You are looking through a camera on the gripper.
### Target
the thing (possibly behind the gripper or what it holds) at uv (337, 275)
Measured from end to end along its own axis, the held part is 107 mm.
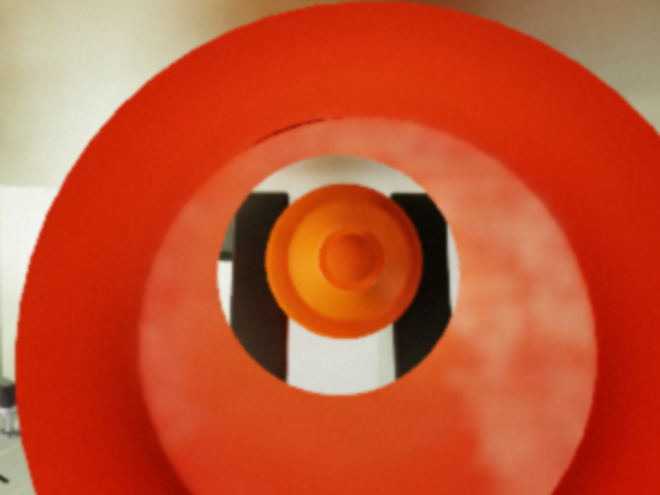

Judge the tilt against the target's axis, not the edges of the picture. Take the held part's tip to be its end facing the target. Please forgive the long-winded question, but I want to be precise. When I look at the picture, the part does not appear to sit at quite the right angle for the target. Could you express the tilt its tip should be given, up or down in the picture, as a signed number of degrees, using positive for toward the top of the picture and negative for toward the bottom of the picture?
-4°
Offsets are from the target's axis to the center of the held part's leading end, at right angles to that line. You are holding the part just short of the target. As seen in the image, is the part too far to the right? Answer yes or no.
Yes
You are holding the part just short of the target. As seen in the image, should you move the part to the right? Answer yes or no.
No
